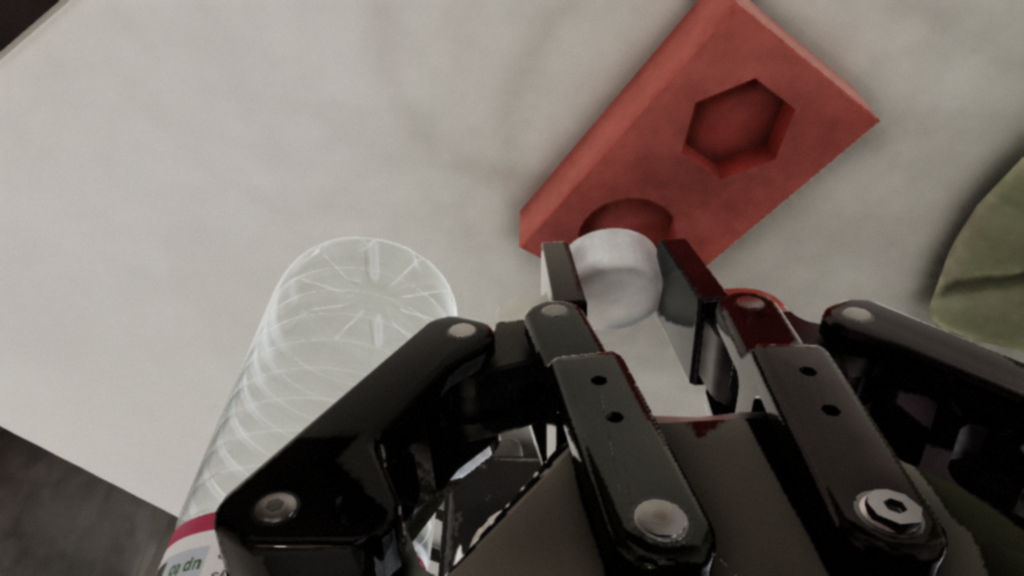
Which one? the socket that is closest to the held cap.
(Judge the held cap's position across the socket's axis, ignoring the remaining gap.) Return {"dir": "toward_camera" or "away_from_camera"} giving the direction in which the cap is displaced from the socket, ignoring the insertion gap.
{"dir": "toward_camera"}

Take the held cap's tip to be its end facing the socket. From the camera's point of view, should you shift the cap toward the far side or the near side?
The far side

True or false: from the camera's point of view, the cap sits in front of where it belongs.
True

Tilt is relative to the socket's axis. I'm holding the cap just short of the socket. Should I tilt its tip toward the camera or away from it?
Away from the camera.

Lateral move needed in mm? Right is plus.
6.2 mm
